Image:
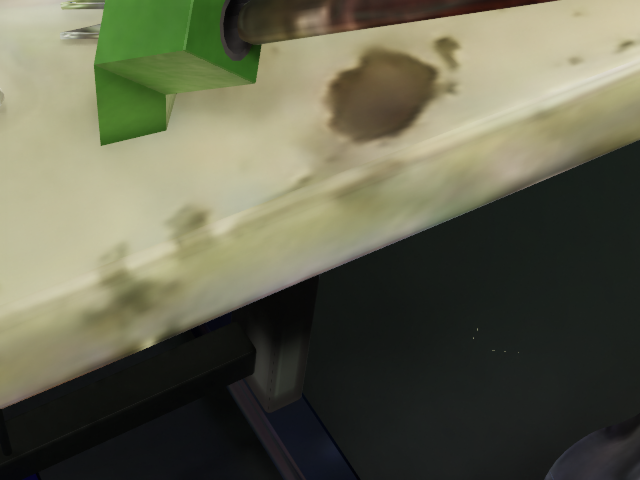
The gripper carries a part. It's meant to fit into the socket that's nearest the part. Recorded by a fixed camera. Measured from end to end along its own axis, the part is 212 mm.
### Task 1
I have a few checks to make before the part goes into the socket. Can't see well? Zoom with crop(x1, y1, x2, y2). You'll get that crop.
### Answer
crop(190, 0, 410, 220)
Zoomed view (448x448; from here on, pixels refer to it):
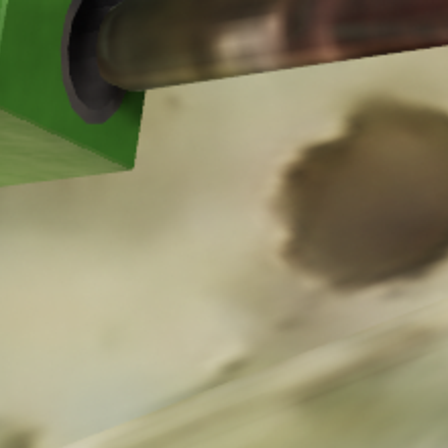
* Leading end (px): [109, 46]
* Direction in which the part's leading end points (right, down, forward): [-0.82, 0.02, 0.57]
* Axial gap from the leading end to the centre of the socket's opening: 2 mm
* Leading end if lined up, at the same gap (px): [110, 47]

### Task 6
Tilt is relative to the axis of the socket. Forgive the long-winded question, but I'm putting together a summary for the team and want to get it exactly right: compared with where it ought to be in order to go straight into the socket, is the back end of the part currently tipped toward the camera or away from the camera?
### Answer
Away

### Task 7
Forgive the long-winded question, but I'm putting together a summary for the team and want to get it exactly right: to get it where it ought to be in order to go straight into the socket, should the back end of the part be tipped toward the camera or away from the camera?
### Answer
Toward
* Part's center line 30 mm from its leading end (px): [307, 14]
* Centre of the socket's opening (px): [98, 50]
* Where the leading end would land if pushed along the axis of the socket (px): [97, 48]
